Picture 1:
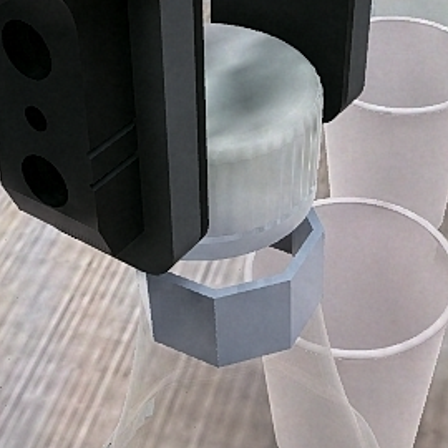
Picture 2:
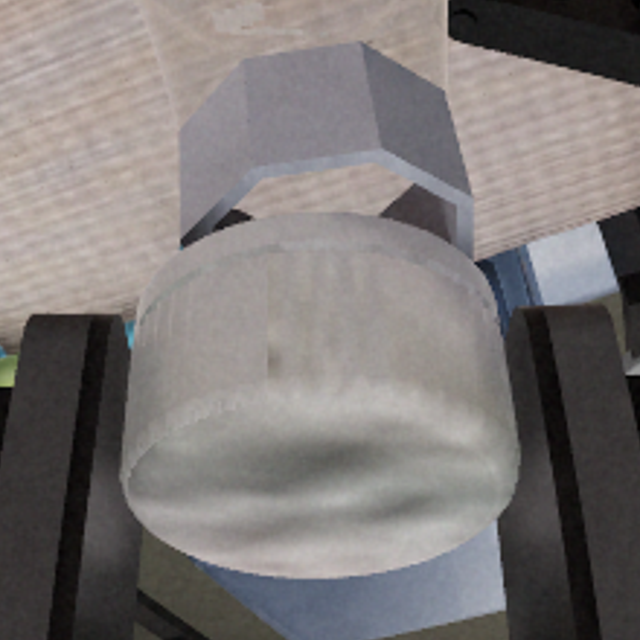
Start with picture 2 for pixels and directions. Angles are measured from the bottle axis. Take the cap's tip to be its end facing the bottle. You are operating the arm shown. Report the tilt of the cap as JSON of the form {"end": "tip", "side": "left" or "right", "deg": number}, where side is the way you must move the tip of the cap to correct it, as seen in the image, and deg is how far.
{"end": "tip", "side": "left", "deg": 4}
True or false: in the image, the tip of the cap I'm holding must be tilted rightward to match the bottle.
False
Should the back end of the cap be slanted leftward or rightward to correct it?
It should be slanted rightward.
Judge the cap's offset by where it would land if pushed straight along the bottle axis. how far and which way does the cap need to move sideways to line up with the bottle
2.2 mm right
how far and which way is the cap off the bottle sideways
2.2 mm left
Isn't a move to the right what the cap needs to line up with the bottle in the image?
Yes
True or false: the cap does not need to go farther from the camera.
True
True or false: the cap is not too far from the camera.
False
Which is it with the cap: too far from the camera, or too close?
Too far from the camera, 5.0 mm.
